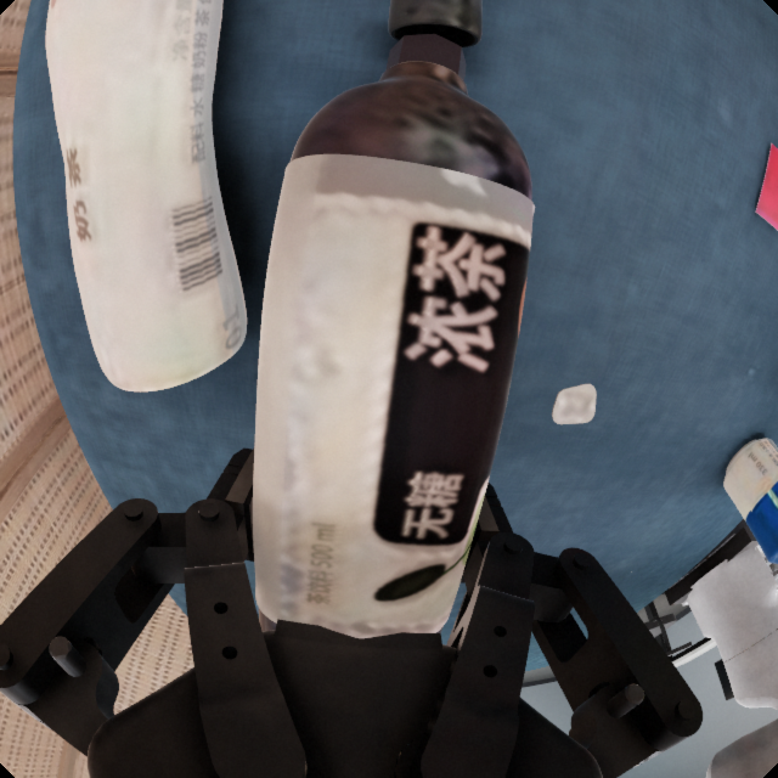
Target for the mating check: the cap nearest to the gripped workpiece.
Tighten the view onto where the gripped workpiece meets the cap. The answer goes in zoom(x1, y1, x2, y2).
zoom(270, 0, 590, 320)
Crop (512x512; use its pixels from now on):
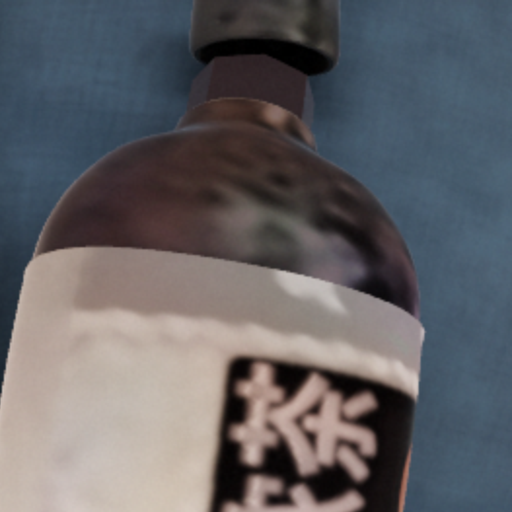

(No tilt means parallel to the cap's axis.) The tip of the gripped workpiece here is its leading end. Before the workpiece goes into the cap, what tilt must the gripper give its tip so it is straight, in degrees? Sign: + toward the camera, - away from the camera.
+24°

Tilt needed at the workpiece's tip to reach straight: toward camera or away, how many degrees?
Toward, 24°

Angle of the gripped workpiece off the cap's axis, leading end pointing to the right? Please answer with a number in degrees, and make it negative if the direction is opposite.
4

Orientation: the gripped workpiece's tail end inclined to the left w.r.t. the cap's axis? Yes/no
yes

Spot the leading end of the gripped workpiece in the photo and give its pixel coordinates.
(254, 90)

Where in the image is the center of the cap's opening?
(264, 58)

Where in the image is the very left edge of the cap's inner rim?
(198, 55)

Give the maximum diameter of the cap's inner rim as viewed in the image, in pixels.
131

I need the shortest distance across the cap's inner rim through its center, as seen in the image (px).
38

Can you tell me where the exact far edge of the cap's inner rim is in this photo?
(262, 76)

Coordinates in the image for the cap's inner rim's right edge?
(329, 65)

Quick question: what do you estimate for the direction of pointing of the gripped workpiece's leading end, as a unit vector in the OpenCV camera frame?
[0.14, -0.97, -0.20]

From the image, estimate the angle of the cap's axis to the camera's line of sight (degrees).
70

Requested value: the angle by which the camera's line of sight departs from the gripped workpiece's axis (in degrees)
50

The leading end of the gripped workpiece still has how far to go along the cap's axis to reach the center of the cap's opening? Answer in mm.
7 mm

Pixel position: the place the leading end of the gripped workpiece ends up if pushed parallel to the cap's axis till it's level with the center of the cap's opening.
(255, 58)

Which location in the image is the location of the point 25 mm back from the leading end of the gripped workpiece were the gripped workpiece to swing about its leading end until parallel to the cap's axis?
(246, 206)

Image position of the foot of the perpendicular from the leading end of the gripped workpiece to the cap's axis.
(262, 90)

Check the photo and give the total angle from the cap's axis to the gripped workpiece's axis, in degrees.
24
